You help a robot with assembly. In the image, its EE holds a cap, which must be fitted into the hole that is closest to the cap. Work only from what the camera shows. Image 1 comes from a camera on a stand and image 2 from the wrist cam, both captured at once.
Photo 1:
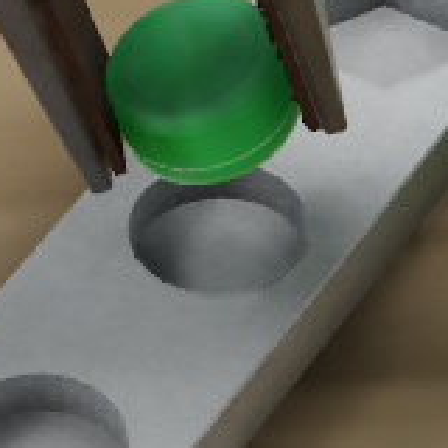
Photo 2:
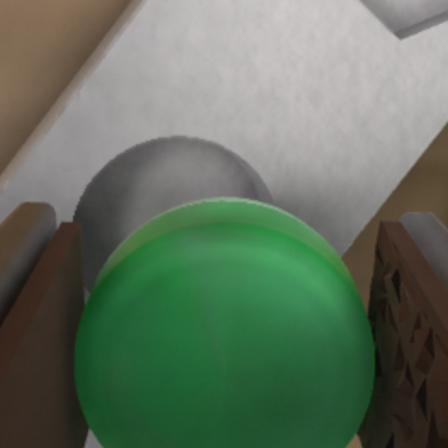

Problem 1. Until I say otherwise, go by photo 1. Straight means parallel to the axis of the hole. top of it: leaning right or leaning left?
left
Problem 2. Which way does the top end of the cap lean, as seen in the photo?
Left
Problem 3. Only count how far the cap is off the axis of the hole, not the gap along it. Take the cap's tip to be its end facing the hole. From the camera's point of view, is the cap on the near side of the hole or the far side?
The near side.
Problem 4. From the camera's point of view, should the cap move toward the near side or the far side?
Toward the far side.
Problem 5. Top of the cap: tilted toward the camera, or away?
Toward
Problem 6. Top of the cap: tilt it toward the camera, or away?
Away
